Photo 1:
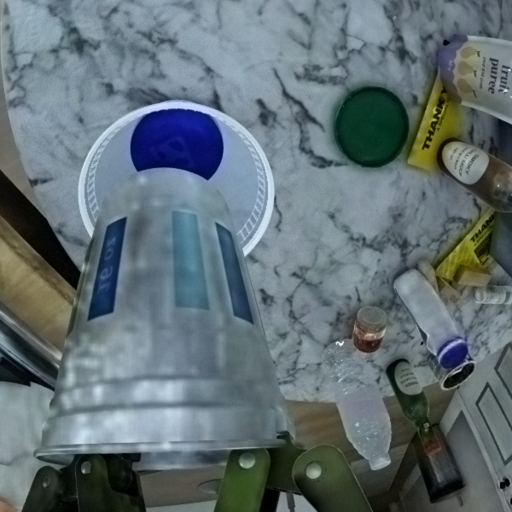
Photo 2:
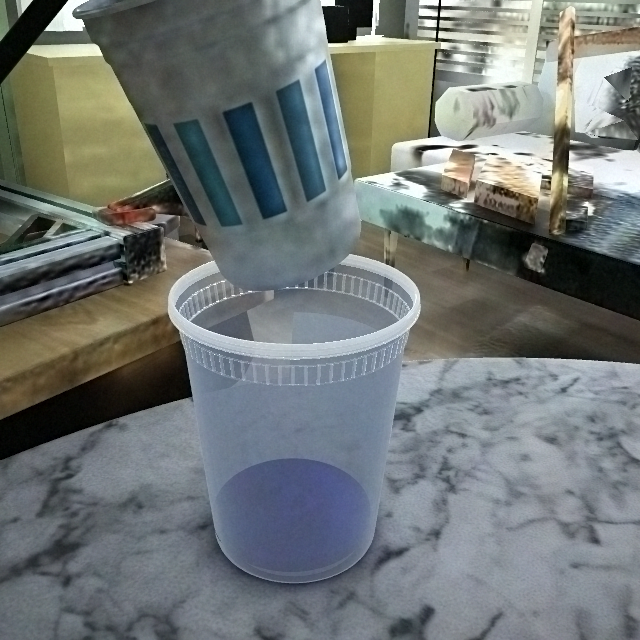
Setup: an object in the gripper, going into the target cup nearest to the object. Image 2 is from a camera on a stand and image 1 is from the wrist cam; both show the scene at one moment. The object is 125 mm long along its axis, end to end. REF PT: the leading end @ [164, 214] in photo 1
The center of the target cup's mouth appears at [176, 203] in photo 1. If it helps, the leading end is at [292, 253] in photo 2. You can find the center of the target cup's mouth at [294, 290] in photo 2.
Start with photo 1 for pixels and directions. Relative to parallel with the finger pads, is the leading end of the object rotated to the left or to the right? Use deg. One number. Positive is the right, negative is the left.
-1

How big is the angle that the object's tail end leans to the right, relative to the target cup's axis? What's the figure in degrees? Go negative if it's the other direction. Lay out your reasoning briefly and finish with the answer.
Leading end at [164, 214]
50 mm back along its center line: [165, 292]
If it were straight, that would be at [160, 266]
The difference has a component of 5.3 px to the right
At about 2.31 px/mm, that's 5.3 / 2.31 = 2.3 mm
Its tail end leans asin(2.3 / 50) = 3° that way, so its leading end points to the left
Answer: 3

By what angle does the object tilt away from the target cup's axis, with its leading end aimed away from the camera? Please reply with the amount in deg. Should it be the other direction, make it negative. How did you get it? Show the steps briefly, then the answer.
If it were straight, the object would be seen about 26° from end-on
It's seen about 44° from end-on
Its tail end leans 44 - 26 = 18° further from the camera, so its leading end points nearer to the camera
Answer: -18
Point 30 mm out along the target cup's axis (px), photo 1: [175, 227]
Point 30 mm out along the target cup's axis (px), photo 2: [295, 228]
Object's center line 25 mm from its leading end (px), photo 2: [275, 205]
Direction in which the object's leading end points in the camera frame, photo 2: [0.27, 0.81, 0.51]
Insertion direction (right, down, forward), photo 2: [-0.02, 0.91, 0.42]
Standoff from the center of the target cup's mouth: 16.1 mm
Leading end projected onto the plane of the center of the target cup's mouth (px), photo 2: [292, 285]
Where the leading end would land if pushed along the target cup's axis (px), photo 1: [165, 202]

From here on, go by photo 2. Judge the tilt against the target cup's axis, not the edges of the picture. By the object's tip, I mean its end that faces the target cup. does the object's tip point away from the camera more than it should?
yes

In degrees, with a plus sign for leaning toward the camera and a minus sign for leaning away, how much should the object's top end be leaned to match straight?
-7°
